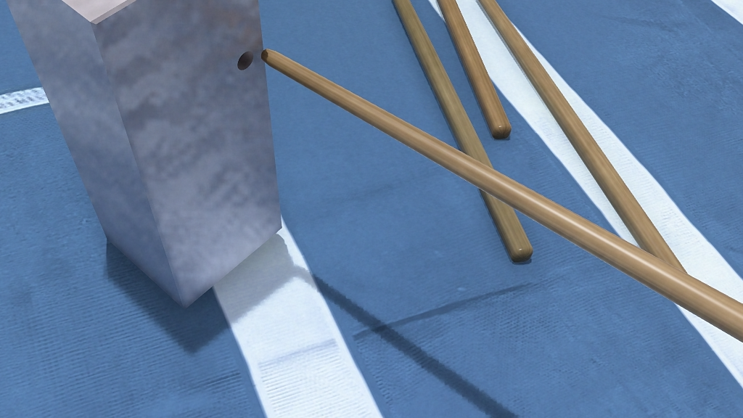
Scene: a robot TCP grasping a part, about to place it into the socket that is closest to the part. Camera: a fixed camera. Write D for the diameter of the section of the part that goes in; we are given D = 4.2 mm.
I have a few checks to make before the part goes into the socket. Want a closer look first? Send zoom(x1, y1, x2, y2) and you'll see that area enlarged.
zoom(170, 0, 310, 140)
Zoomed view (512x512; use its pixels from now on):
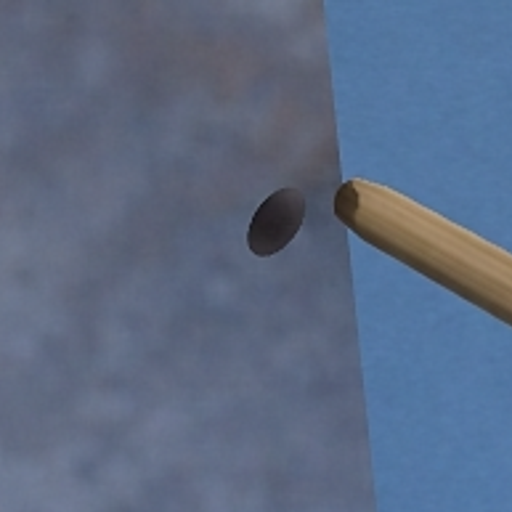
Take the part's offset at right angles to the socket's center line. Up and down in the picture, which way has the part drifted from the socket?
Up
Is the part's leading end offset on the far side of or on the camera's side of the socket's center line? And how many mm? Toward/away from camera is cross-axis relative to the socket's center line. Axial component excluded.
far side, 3 mm
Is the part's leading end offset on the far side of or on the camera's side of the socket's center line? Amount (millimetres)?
far side, 3 mm
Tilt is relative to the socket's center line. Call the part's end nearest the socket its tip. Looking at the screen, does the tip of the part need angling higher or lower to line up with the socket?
Higher
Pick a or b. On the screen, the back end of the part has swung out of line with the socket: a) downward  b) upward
b
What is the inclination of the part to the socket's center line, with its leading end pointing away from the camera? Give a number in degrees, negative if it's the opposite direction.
-1
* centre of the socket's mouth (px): [276, 222]
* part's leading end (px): [342, 195]
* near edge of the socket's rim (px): [257, 208]
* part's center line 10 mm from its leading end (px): [458, 260]
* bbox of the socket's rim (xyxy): [247, 187, 305, 256]
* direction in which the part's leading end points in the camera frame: [-0.79, -0.49, 0.36]
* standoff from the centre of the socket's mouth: 1 mm
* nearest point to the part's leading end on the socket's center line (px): [289, 231]
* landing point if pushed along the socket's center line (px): [329, 186]
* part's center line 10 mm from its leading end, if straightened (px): [450, 270]
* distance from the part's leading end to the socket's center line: 5 mm
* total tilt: 5°
